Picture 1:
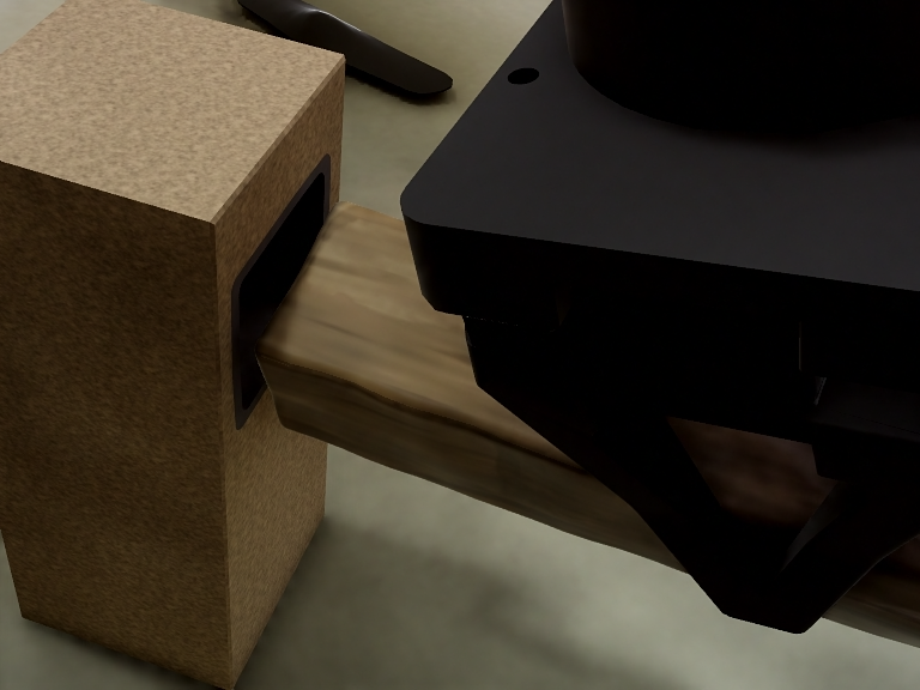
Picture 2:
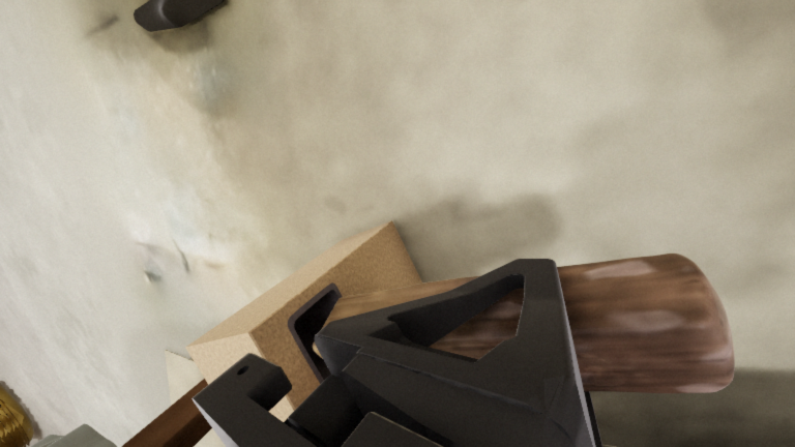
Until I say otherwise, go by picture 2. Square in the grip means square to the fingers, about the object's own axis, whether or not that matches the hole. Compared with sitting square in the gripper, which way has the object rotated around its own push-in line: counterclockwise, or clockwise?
It has rotated counterclockwise, by 13 degrees.
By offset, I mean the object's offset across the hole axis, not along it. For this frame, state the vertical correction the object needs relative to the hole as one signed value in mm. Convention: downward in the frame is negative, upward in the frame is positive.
+3.9 mm
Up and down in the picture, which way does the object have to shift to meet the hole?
Up
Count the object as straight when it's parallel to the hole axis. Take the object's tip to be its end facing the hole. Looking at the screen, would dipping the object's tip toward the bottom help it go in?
Yes
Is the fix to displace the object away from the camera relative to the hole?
No
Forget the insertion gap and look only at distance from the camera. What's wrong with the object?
Too far from the camera.
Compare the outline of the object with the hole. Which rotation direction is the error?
Counterclockwise
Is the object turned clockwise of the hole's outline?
No.
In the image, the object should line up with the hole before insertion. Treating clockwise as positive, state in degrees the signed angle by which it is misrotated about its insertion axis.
-18°
